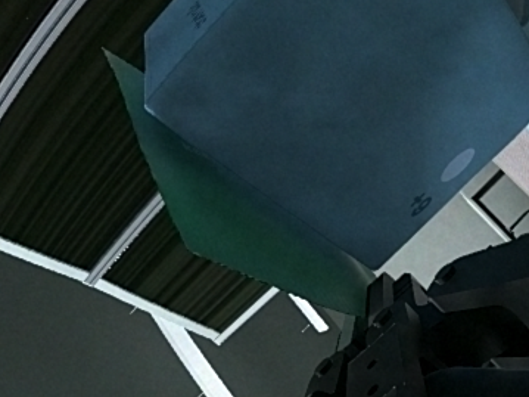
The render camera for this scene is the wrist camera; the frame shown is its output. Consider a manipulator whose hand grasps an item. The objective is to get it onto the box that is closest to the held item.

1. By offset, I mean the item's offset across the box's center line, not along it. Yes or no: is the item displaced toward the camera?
Yes
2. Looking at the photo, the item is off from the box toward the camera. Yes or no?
Yes
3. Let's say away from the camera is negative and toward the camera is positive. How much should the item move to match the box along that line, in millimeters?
-9 mm
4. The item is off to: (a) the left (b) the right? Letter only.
b
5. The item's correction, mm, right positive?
-14 mm
